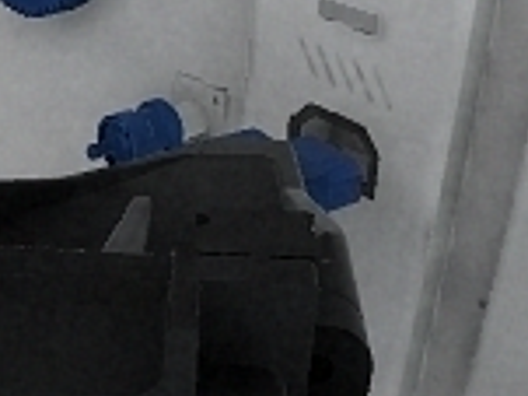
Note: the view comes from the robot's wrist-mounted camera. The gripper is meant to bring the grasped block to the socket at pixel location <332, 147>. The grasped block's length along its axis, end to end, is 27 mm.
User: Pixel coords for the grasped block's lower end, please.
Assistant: (331,165)

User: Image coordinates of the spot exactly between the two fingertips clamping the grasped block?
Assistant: (251,183)

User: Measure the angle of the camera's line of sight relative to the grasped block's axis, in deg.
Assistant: 50

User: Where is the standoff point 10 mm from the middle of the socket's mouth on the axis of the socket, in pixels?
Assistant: (300,161)

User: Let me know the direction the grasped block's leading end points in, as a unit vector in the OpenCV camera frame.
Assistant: [0.76, -0.24, 0.60]

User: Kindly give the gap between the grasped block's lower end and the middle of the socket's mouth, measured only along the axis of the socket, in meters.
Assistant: 0.0129

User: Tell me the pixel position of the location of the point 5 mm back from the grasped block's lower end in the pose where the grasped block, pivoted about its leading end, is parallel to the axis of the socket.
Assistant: (314,173)

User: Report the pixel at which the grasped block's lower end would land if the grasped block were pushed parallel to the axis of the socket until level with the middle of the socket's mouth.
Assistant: (371,146)

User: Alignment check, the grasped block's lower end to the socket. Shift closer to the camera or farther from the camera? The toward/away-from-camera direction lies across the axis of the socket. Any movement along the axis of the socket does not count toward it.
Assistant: Farther

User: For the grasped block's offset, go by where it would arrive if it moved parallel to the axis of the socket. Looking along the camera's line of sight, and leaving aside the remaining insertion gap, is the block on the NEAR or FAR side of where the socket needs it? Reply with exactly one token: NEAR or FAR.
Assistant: NEAR

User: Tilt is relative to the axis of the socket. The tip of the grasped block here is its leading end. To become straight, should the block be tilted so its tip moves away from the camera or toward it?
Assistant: It should be tilted so its tip moves away from the camera.

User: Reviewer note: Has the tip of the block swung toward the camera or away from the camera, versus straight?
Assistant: The tip has swung 8° toward the camera.

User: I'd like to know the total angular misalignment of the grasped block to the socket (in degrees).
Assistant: 10
